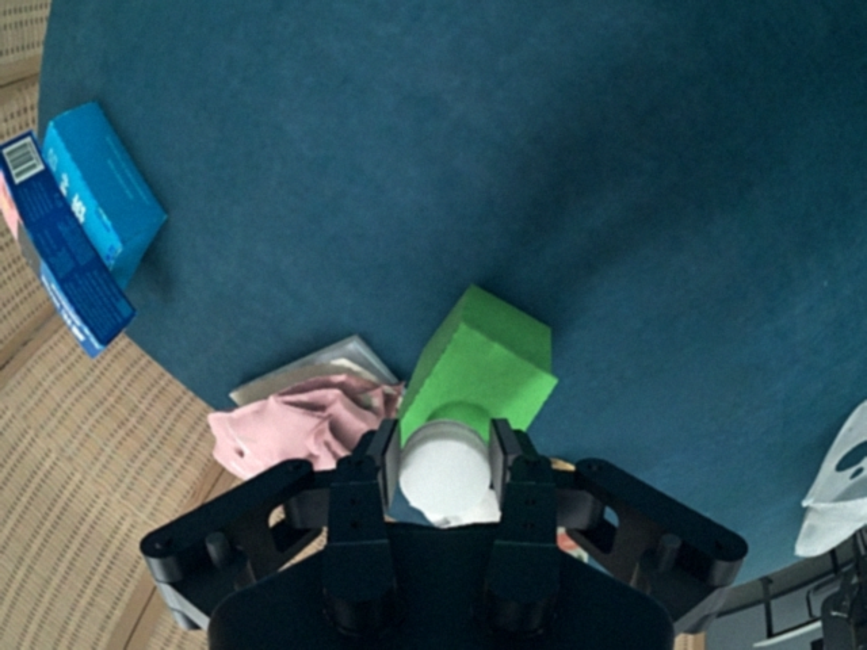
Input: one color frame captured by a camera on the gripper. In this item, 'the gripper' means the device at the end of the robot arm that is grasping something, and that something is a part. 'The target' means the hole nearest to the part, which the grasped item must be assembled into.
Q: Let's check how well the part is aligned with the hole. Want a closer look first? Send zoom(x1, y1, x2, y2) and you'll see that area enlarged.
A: zoom(340, 370, 540, 570)
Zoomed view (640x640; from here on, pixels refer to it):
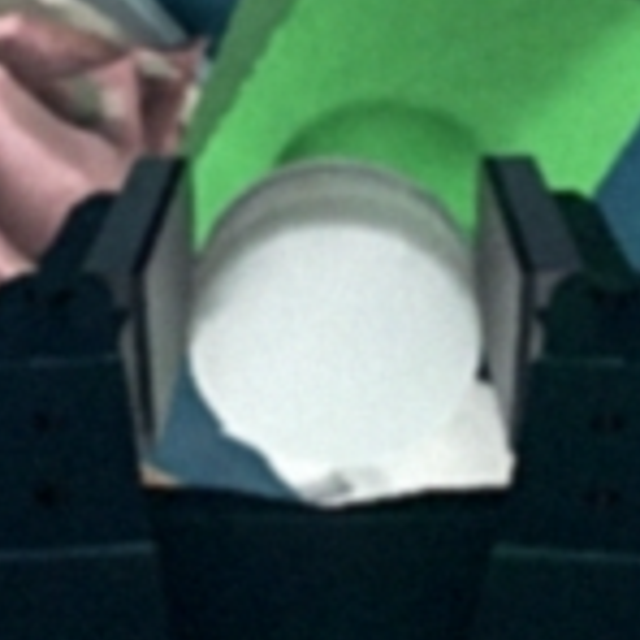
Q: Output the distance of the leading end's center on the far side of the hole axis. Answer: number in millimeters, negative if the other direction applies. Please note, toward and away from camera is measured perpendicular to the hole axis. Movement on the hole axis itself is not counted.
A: -2.4
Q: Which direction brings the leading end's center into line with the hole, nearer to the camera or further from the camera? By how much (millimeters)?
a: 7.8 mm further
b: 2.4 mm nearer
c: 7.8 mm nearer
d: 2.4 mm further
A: d
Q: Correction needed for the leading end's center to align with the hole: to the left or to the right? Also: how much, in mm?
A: 7.5 mm right
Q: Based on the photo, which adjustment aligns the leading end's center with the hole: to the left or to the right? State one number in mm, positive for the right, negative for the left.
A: +7.5
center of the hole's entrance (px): x=383, y=211
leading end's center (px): x=335, y=286
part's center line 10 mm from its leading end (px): x=335, y=319
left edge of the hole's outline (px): x=260, y=218
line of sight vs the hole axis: 22.7°
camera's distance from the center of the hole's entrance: 19.6 cm
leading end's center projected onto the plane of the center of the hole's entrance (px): x=335, y=200
